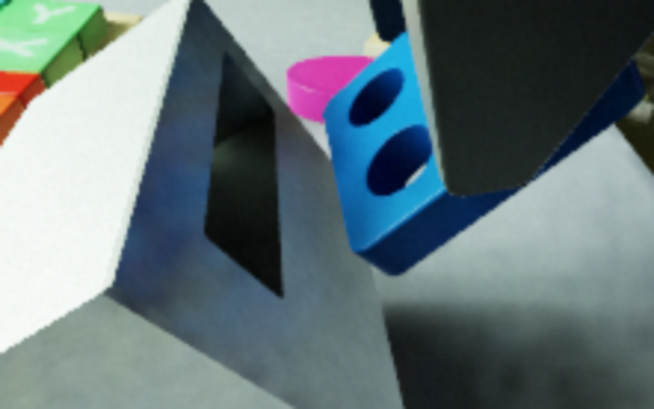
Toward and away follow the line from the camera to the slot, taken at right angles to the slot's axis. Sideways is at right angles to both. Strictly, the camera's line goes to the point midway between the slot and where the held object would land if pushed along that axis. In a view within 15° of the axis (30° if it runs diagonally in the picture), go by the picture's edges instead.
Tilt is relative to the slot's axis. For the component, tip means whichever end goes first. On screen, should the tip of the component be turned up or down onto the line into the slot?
up
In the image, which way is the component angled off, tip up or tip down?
Tip down
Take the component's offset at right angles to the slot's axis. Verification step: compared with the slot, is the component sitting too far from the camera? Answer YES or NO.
YES
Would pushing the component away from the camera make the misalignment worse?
Yes
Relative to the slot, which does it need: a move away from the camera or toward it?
toward
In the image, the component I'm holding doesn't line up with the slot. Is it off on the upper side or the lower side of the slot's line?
lower
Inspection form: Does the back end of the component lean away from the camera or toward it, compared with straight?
The back end leans 5° toward the camera.
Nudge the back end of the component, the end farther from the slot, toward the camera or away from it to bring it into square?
Away from it
